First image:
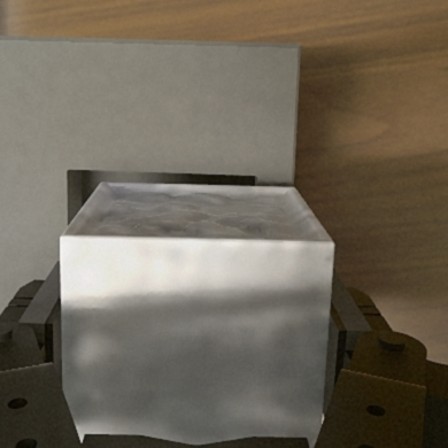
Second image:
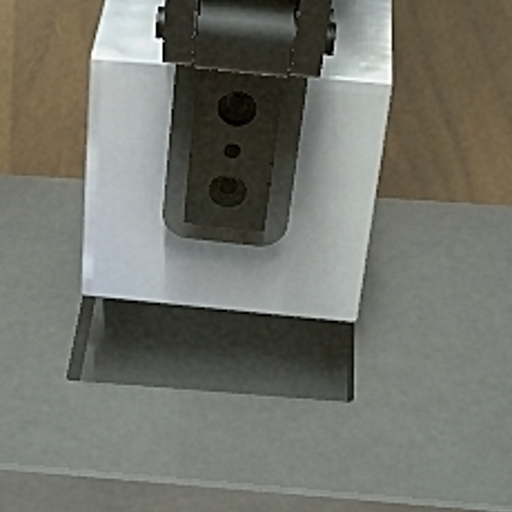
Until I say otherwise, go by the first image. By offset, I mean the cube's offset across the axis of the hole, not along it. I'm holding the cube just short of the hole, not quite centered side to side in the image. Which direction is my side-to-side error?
Rightward.
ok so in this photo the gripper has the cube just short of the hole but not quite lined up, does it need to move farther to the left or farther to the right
farther to the left
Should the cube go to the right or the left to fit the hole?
It should go to the left.
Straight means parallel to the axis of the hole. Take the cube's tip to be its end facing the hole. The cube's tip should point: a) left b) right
b
